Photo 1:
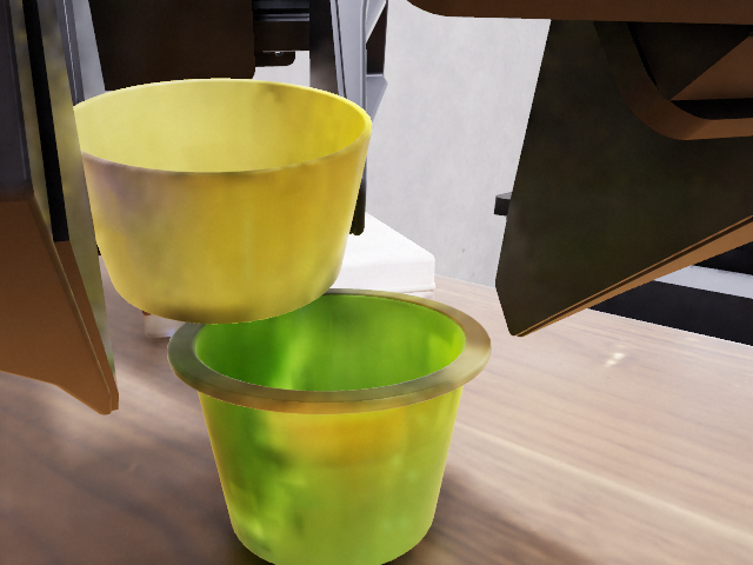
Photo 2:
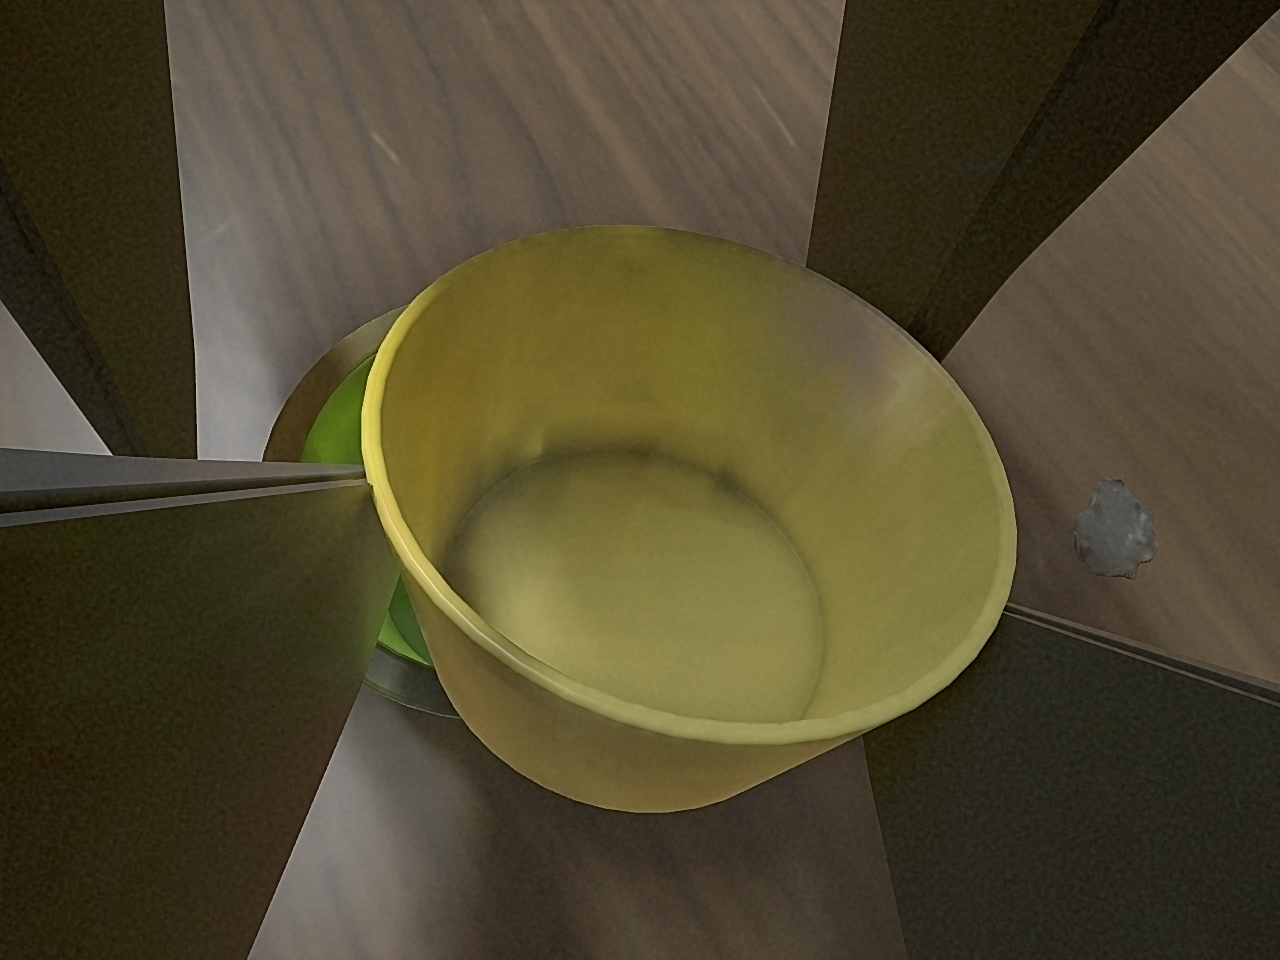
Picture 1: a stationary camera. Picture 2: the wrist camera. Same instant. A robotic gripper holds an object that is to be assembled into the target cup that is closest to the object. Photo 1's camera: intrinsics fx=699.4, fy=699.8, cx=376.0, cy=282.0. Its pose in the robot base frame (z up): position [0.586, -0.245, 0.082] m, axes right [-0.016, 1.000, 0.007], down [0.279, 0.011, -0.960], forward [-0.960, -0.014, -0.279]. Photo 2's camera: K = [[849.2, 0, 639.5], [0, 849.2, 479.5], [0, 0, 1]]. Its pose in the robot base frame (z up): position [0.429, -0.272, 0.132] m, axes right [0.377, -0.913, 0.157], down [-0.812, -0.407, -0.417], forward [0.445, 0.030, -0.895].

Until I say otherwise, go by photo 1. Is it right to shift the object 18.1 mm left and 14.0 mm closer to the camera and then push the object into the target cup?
No. That move goes the wrong way. Swing the object's tail end 14.3 deg farther from the camera, pivoting on its bottom. Move the object 18.1 mm right and 14.0 mm closer to the camera. Then push it straight in.
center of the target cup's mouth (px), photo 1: (331, 332)
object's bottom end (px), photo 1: (229, 262)
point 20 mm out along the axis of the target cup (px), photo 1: (330, 222)
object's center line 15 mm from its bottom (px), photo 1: (224, 189)
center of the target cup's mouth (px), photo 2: (505, 479)
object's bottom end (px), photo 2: (635, 604)
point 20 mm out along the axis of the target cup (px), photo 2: (508, 395)
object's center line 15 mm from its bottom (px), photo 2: (668, 519)
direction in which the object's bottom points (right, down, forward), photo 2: [-0.20, 0.62, 0.76]
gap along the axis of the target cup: 9.8 mm
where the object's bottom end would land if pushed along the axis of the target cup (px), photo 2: (622, 629)
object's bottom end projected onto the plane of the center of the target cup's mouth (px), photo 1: (232, 311)
